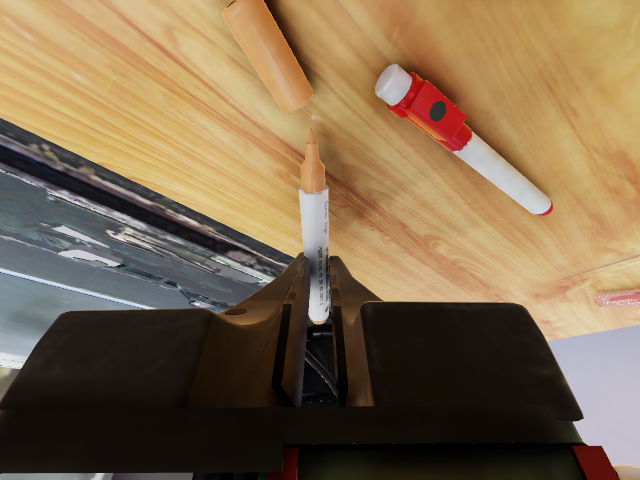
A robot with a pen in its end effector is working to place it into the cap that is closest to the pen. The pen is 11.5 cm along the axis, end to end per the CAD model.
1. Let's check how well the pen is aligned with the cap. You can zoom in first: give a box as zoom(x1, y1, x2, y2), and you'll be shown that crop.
zoom(260, 70, 400, 210)
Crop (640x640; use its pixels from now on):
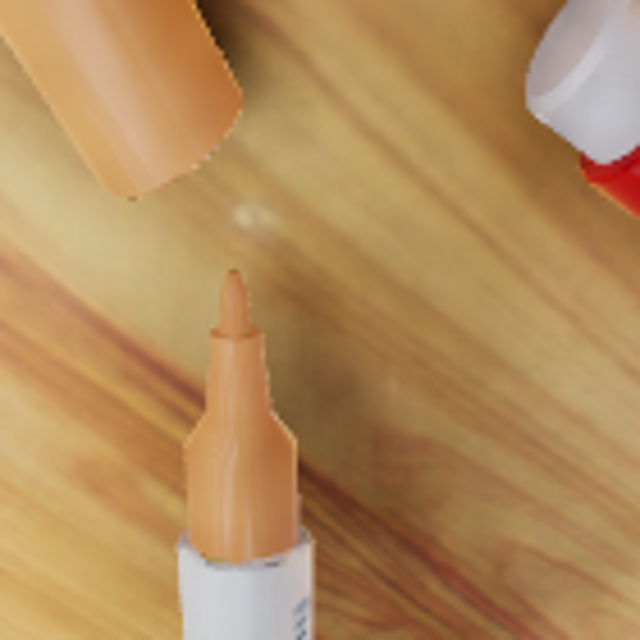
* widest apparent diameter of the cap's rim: 144 px
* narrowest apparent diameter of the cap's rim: 55 px
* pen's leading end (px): [233, 270]
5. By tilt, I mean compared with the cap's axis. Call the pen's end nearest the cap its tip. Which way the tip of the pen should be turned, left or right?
It should be turned to the left.
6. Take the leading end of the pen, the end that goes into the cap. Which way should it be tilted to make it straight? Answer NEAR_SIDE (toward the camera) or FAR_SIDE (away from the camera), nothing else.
NEAR_SIDE
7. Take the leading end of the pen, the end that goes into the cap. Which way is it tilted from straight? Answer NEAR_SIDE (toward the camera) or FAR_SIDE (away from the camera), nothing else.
FAR_SIDE
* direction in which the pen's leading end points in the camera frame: [-0.02, -0.79, -0.61]
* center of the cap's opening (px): [174, 145]
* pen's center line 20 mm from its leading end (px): [242, 496]
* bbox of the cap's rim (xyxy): [115, 97, 235, 194]
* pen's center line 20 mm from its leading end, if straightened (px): [338, 444]
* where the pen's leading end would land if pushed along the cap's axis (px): [163, 155]
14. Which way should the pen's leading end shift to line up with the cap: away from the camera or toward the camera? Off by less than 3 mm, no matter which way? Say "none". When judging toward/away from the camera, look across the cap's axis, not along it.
none
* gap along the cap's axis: 10.8 mm
